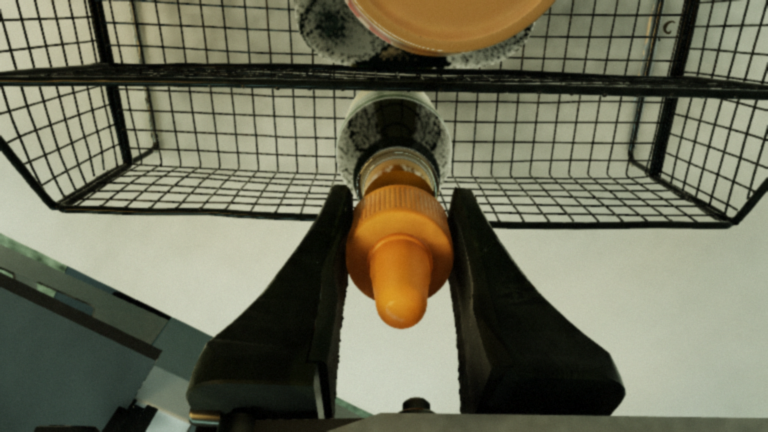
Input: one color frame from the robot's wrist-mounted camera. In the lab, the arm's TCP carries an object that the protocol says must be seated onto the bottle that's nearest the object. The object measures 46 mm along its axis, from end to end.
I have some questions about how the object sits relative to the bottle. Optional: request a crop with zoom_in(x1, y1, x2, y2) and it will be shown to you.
zoom_in(300, 150, 550, 400)
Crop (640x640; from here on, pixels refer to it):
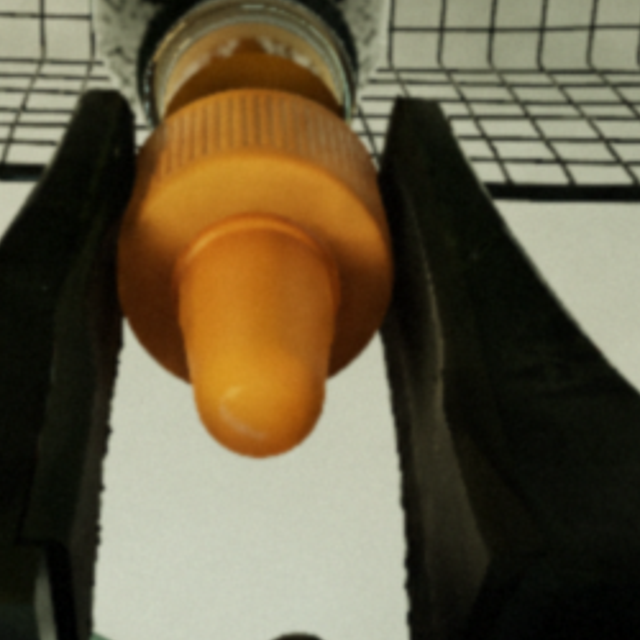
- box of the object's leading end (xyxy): [122, 87, 382, 324]
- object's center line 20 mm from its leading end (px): (256, 287)
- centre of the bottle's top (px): (253, 143)

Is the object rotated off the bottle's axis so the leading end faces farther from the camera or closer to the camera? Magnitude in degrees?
0 deg
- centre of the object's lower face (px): (252, 210)
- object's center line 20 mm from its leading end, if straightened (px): (258, 287)

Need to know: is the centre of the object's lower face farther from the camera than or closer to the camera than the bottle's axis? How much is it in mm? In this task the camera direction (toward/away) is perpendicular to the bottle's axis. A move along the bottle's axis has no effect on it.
2 mm farther

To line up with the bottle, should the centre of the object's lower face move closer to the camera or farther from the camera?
closer
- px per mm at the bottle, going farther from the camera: 6.9
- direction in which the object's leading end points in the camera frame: [0.01, -0.38, 0.93]
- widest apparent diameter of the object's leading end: 261 px
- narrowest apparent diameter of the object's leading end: 237 px
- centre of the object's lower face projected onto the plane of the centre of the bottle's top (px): (247, 154)
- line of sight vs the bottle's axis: 21 deg
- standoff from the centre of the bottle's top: 19 mm
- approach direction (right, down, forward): [-0.01, -0.38, 0.93]
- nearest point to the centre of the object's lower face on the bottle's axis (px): (258, 198)
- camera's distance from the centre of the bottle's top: 16.7 cm
